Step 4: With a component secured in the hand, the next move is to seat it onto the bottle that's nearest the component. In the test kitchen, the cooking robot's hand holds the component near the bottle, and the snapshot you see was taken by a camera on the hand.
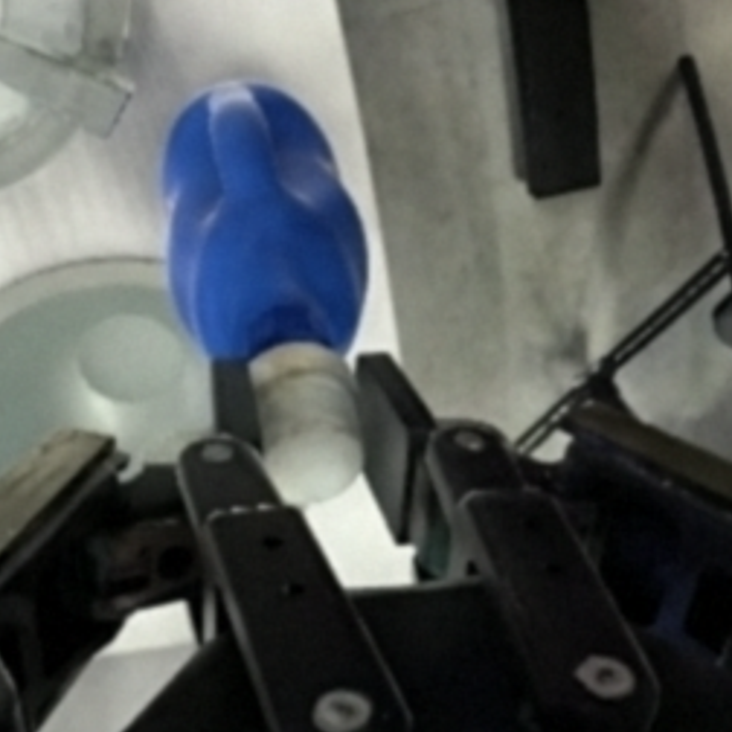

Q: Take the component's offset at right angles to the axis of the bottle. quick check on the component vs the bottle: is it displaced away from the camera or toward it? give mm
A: toward the camera, 2 mm
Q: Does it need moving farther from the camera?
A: Yes.
